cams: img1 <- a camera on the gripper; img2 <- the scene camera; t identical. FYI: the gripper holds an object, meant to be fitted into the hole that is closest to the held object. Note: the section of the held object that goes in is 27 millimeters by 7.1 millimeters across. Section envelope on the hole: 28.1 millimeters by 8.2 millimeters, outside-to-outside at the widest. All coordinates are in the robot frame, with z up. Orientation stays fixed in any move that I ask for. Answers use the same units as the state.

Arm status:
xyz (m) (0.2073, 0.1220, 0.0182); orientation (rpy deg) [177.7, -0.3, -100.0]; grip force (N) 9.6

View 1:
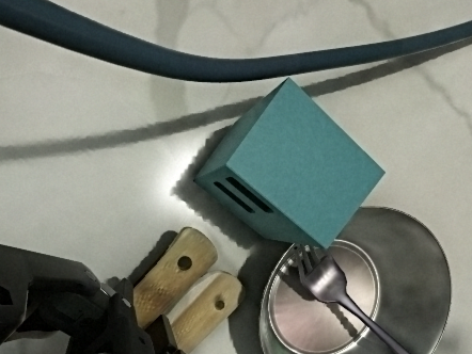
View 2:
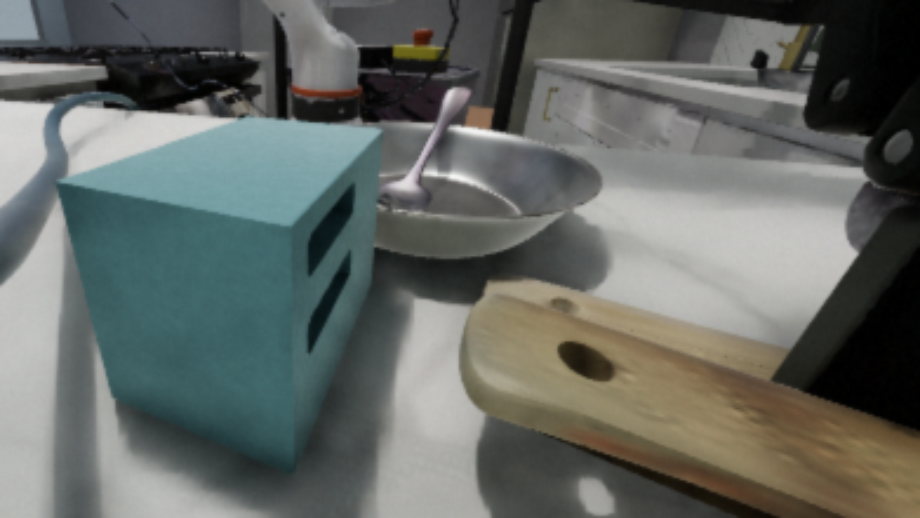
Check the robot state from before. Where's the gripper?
(0.2073, 0.1220, 0.0182)
